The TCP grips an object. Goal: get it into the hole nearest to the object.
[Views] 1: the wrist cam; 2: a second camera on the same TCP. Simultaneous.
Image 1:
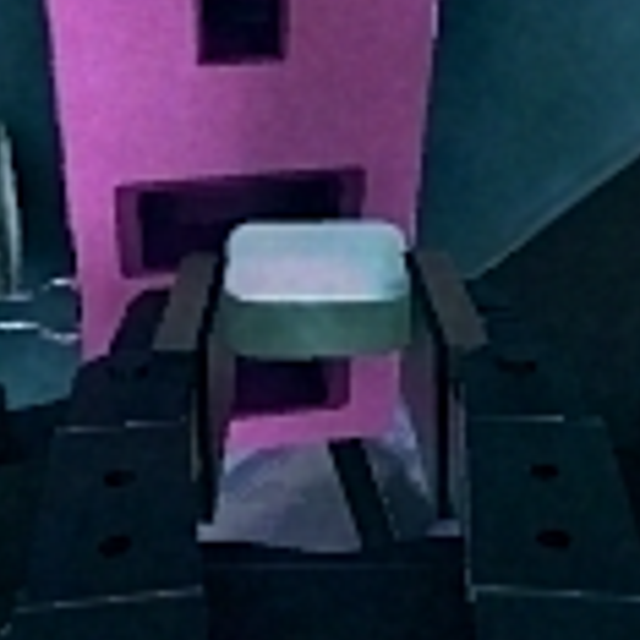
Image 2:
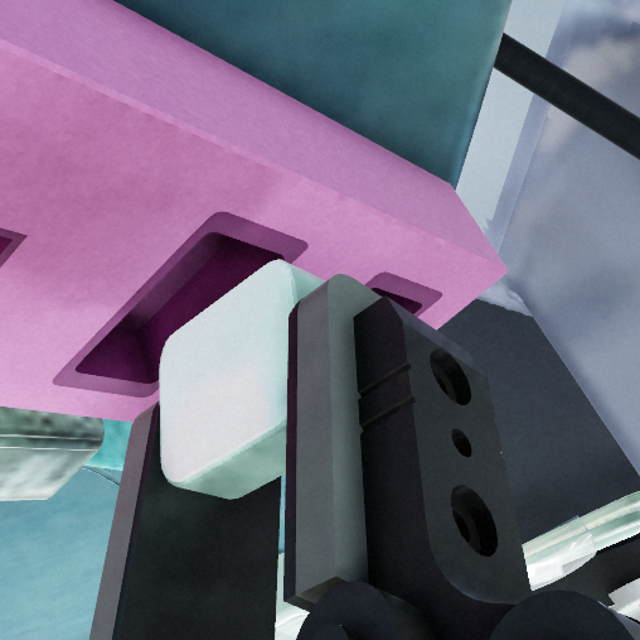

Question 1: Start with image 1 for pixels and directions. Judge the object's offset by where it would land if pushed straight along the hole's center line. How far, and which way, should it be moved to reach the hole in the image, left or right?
10.5 mm left

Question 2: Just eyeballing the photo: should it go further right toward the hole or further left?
It should go further left.

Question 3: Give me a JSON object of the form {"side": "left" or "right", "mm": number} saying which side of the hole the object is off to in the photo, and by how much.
{"side": "right", "mm": 10.5}

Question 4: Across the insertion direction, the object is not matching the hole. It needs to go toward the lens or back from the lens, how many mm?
Toward the lens, 2.6 mm.

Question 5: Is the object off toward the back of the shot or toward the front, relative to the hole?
Toward the back

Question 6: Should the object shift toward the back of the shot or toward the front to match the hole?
Toward the front

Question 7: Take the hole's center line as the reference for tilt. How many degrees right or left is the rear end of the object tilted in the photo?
8° left.

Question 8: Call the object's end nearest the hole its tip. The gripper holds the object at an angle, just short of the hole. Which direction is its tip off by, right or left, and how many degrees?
Right, 8 degrees

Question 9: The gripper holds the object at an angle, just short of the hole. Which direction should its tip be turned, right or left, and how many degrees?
Left, 8 degrees

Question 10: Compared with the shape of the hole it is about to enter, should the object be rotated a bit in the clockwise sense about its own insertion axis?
Yes

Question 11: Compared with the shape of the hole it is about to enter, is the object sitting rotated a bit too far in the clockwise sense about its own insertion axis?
No

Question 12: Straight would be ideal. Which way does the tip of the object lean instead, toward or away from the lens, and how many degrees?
Away from the lens, 13°

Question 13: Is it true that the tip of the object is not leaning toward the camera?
Yes

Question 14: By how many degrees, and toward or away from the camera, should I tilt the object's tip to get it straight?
13 degrees, toward the camera.
